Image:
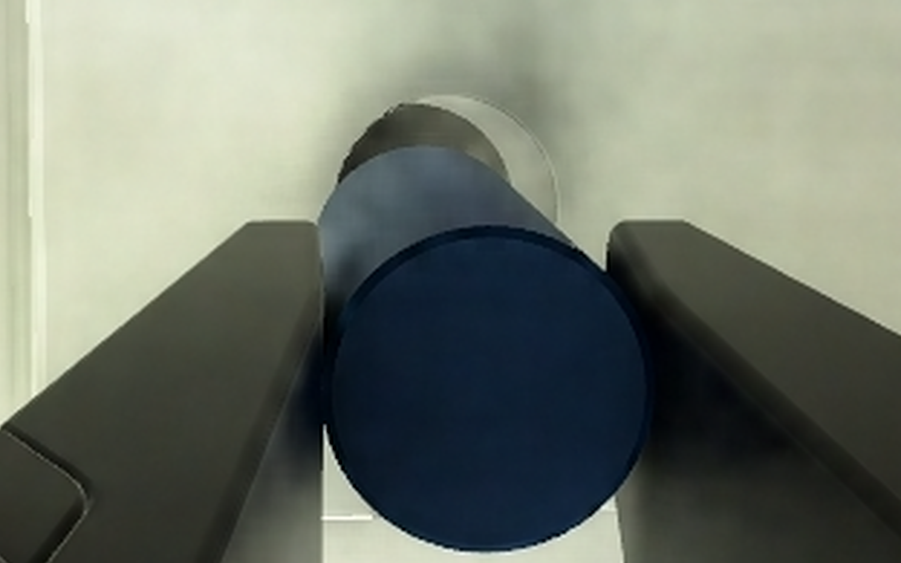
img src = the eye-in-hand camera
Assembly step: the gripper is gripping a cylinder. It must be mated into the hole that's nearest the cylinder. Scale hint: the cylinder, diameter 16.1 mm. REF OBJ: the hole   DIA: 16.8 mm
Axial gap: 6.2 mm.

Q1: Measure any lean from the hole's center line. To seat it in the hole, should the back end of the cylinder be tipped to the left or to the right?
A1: right
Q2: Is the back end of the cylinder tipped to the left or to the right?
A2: left
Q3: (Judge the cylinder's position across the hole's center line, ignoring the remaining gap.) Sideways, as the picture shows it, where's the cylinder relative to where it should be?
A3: Too far left
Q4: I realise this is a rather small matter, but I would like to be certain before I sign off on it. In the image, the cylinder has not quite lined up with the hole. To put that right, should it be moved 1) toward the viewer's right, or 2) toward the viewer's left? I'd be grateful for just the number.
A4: 1
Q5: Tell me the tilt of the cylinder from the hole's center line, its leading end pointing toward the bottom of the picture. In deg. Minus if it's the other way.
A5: -6
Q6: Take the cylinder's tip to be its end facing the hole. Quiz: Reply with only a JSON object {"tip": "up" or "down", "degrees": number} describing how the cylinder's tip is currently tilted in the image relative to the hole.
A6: {"tip": "up", "degrees": 6}
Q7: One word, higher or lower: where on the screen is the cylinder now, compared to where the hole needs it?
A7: lower
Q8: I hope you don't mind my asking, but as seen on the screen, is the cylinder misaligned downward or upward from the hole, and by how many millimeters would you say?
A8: Downward, 3.5 mm
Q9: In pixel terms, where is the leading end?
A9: (422, 257)
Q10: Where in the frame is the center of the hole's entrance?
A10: (446, 207)
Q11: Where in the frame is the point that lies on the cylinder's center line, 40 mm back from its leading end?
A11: (472, 359)
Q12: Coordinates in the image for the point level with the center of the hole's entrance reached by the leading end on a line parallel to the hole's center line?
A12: (407, 254)
